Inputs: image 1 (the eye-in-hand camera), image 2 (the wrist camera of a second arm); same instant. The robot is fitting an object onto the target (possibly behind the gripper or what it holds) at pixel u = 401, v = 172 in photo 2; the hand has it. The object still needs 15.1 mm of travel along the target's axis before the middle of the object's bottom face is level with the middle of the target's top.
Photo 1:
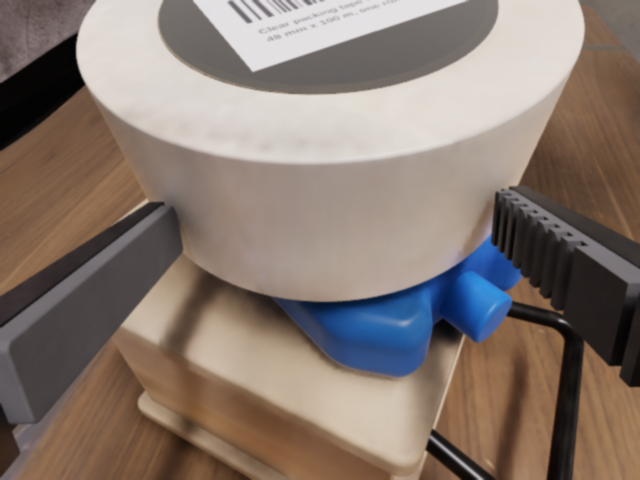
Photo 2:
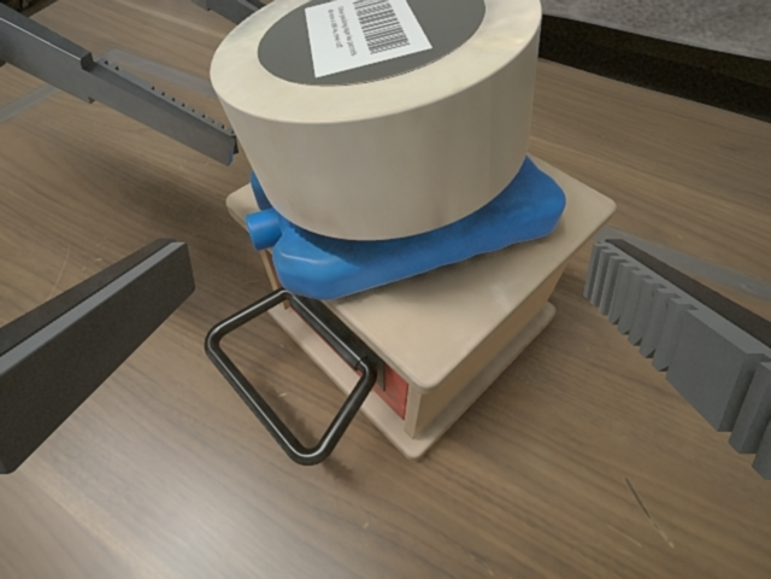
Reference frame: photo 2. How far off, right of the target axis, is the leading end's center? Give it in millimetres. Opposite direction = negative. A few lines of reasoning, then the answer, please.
Leading end at x=389, y=142, target at x=401, y=172
Gap along the axis ≈ 15.1 mm
Pushed straight on, it lands at x=389, y=169
Its miss has a component of 12.9 px left
Scale that way ≈ 2.15 px/mm
Offset = 12.9 / 2.15 = 6.0 mm
Answer: -6.0
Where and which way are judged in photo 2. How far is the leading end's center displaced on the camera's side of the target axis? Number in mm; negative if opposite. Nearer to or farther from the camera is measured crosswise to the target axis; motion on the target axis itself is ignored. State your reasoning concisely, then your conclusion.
Photo 2: leading end at x=389, y=142, target at x=401, y=172
Photo 1: leading end at x=330, y=147, target at x=331, y=174
Let g be the gap along the axis, d the offset away from photo 2's camera, and s the offset to the right in photo 2
s ≈ -6.0 mm
In photo 2 it looks 12.7 mm out along the axis: 0.76 g + 0.65 d + 0.01 s = 12.7
In photo 1 it looks -0.2 mm across the axis (right is positive): -0.96 d - 0.29 s = -0.2
Solving: g = 15.1 mm, d = 2.0 mm
Answer: -2.0
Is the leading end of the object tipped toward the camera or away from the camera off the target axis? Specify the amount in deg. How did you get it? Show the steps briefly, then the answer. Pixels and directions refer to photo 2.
Leading end at x=389, y=142
30 mm back along its center line: x=377, y=75
If it were straight, that would be at x=390, y=76
The difference has a component of 2.0 px away from the camera
At about 1.42 px/mm, that's 2.0 / 1.42 = 1.4 mm
Its top leans asin(1.4 / 30) = 3° that way, so its leading end points toward the camera
Answer: 3° toward
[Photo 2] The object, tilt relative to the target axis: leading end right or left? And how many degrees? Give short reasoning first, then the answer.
Leading end at x=389, y=142
30 mm back along its center line: x=377, y=75
If it were straight, that would be at x=390, y=76
The difference has a component of 13.2 px left
At about 2.59 px/mm, that's 13.2 / 2.59 = 5.1 mm
Its top leans asin(5.1 / 30) = 10° that way, so its leading end points right
Answer: 10° right
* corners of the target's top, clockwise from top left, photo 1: x=162, y=145, x=308, y=90, x=551, y=212, x=379, y=347
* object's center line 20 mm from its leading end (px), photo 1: x=328, y=96
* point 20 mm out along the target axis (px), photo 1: x=329, y=125
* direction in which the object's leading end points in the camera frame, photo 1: [0.04, 0.60, 0.80]
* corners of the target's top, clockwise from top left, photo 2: x=248, y=152, x=486, y=99, x=567, y=193, x=284, y=273
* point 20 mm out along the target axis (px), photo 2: x=403, y=135
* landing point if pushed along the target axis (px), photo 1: x=331, y=184
